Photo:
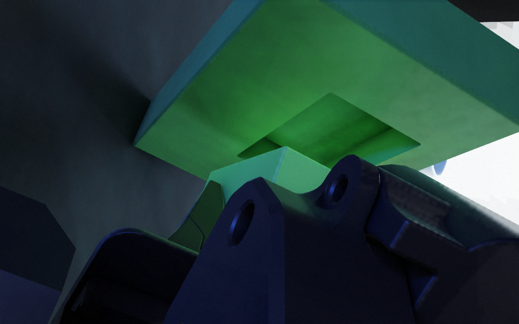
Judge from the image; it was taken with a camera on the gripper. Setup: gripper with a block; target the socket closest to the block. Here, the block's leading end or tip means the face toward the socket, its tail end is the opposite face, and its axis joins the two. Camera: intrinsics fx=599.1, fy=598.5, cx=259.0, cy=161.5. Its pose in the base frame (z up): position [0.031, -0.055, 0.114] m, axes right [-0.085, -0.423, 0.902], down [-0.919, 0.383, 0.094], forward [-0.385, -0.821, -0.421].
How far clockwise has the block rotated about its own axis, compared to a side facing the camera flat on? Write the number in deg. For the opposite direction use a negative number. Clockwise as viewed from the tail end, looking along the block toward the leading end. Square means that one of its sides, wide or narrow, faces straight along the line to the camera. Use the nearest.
22

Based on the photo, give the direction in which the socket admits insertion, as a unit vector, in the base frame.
[0.60, -0.80, 0.00]

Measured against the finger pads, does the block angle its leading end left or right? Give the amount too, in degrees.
Unclear from this view: probably between 38 deg left and 30 deg right. I'd look again from closer, or from another side.

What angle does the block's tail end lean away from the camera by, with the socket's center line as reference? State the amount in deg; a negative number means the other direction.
8

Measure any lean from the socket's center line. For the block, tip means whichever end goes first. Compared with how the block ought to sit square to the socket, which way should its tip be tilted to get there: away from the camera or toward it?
Away from the camera

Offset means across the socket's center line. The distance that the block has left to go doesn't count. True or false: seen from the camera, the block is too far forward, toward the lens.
True
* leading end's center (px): (280, 178)
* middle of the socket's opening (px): (318, 150)
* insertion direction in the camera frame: [0.29, -0.86, 0.42]
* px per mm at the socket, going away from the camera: 1.4
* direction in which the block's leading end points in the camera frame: [0.34, -0.90, 0.29]
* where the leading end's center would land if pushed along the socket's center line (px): (293, 137)
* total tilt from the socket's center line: 8 deg
